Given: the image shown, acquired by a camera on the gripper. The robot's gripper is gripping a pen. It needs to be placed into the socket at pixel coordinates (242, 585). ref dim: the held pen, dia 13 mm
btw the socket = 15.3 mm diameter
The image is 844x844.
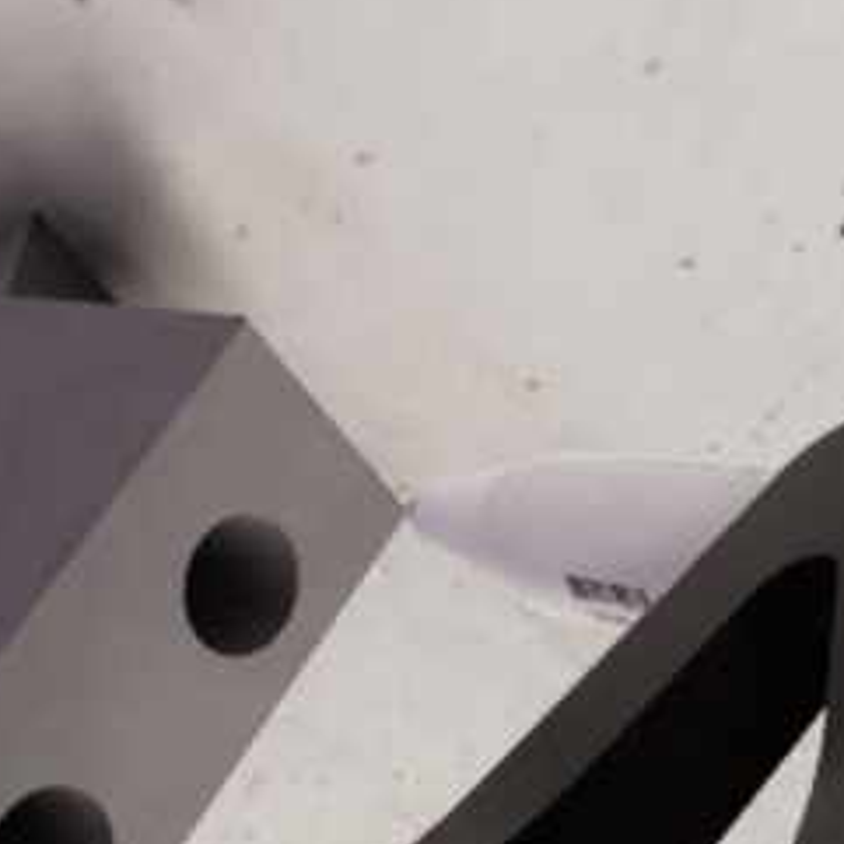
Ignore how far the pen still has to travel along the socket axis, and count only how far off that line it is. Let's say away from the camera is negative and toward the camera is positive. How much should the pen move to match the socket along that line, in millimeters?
-10.4 mm
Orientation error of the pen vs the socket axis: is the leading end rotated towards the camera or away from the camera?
Away
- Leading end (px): (415, 510)
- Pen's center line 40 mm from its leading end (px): (658, 547)
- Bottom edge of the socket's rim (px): (227, 656)
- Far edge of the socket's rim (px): (297, 595)
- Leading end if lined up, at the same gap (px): (471, 639)
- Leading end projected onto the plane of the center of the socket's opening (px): (185, 470)
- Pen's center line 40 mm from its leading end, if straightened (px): (767, 572)
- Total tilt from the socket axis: 16.3°
